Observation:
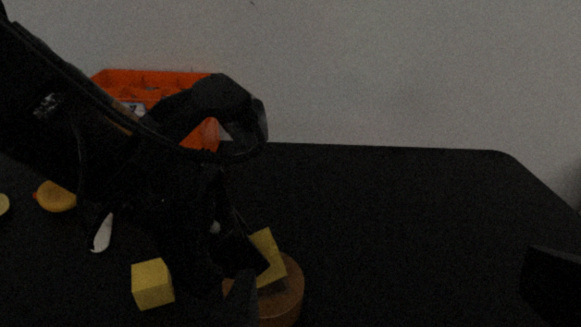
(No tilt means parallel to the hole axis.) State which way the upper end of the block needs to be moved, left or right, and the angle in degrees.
Right, 14 degrees
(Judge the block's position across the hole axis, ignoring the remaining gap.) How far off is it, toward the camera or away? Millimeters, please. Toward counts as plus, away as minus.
+1.9 mm
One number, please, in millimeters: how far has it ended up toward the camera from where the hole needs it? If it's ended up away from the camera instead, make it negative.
+1.9 mm
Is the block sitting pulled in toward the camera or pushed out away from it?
Pulled in toward the camera, 1.9 mm.
